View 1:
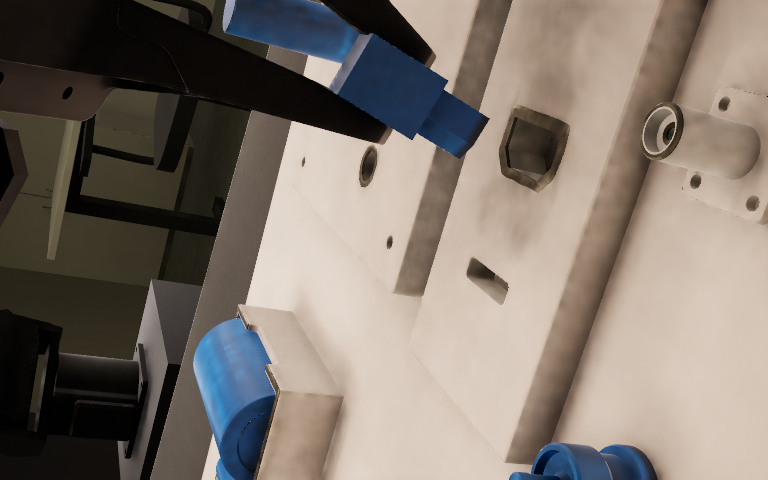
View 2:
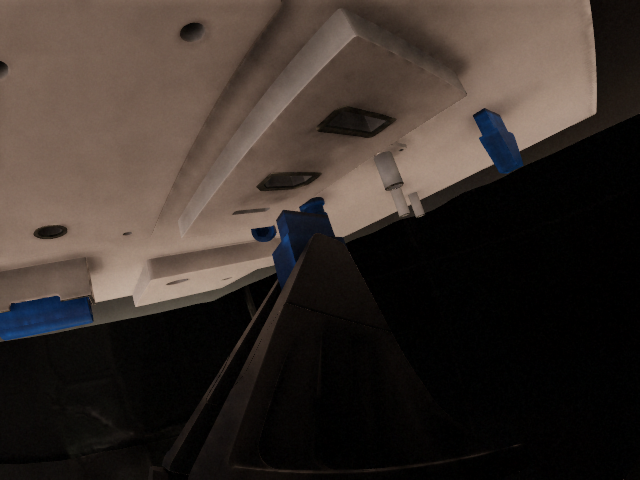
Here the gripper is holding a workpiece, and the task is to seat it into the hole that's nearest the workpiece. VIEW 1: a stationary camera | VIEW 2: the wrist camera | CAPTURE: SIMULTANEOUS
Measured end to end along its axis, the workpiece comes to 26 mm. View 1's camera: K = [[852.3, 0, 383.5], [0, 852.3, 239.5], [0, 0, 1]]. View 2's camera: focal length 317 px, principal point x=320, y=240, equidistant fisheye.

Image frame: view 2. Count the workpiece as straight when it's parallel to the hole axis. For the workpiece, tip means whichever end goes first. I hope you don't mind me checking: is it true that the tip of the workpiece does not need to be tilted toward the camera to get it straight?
No
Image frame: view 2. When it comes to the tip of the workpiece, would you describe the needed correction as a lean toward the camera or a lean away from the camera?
Toward
